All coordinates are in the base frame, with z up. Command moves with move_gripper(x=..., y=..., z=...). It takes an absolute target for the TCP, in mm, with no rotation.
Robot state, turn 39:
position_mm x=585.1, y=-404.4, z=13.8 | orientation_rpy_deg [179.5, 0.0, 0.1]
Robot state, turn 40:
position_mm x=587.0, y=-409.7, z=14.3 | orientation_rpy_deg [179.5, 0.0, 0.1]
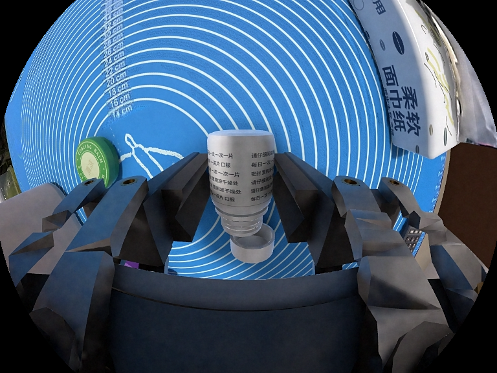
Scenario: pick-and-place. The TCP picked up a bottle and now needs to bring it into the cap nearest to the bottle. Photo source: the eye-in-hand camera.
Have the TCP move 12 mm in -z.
move_gripper(x=587.0, y=-409.7, z=2.3)

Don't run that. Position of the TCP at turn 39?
x=585.1, y=-404.4, z=13.8

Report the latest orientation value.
[179.5, 0.0, 0.1]
